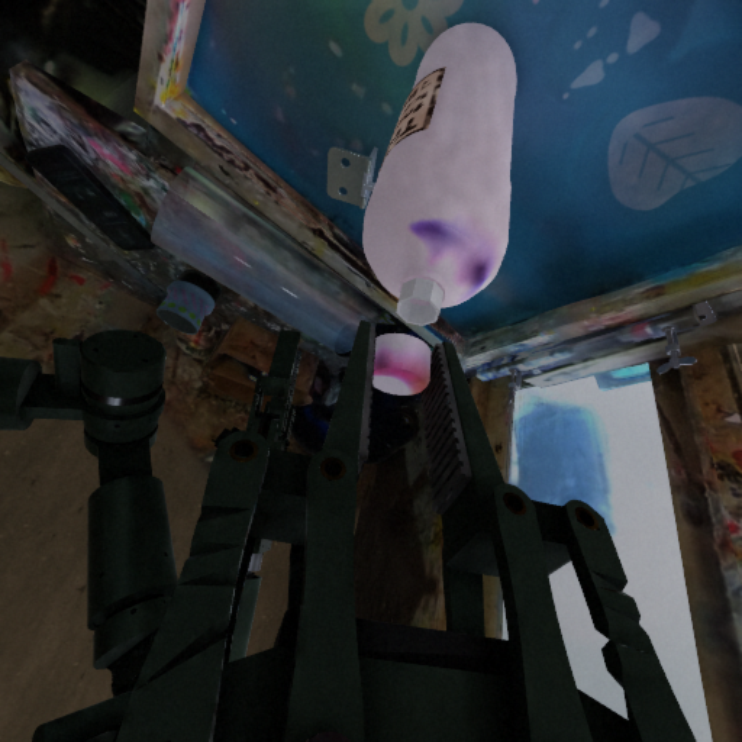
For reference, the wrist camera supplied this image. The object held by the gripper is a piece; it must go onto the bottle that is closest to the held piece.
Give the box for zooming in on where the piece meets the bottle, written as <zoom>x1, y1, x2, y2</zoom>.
<zoom>310, 240, 500, 430</zoom>
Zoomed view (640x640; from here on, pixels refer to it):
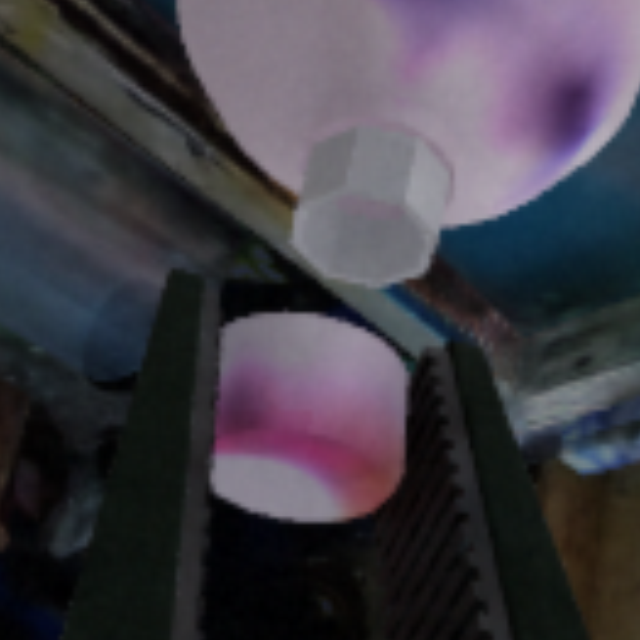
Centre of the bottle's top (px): [361, 240]
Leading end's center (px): [304, 373]
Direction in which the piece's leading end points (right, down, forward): [0.14, -0.86, 0.49]
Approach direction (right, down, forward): [0.24, -0.85, 0.46]
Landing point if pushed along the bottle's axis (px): [343, 211]
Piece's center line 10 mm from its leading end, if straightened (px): [288, 438]
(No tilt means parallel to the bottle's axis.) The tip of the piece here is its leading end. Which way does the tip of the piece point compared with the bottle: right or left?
Left
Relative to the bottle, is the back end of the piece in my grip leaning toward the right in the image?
Yes
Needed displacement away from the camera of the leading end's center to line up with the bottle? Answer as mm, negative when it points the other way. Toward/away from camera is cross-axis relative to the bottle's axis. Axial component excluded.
5.3
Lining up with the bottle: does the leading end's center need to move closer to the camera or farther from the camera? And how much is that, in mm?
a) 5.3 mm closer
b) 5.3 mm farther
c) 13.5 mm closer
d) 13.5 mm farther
b
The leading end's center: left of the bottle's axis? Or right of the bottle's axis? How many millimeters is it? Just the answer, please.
3.6 mm left
